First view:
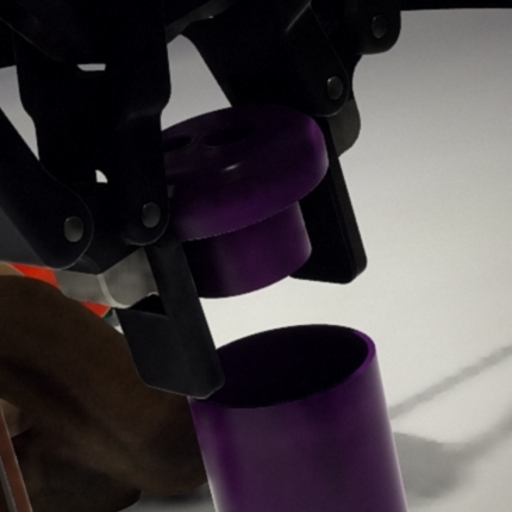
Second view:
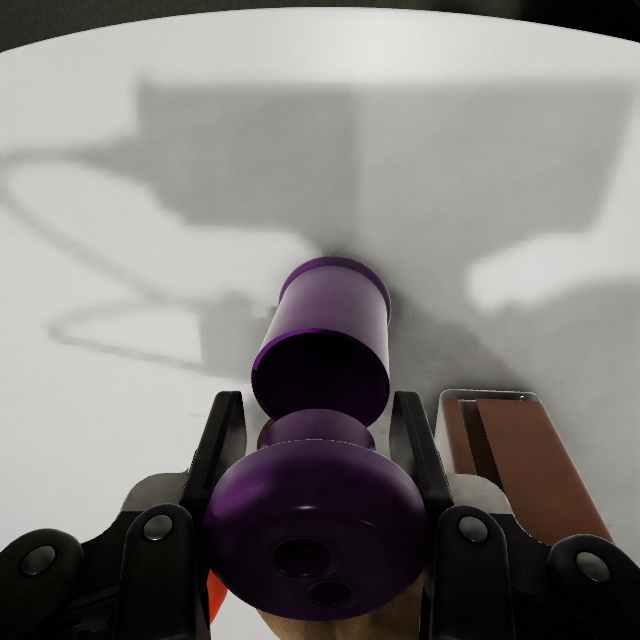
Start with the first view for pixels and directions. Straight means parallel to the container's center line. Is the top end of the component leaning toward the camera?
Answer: Yes

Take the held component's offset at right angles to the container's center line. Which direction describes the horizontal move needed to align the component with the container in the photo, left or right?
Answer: Right

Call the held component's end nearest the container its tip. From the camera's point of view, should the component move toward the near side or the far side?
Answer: Toward the far side.

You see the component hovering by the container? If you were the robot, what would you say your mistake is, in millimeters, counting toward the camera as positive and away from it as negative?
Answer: +2 mm

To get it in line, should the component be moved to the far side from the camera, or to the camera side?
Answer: To the far side from the camera, 2 mm.

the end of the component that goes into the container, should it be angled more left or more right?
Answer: left

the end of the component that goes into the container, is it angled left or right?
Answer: right
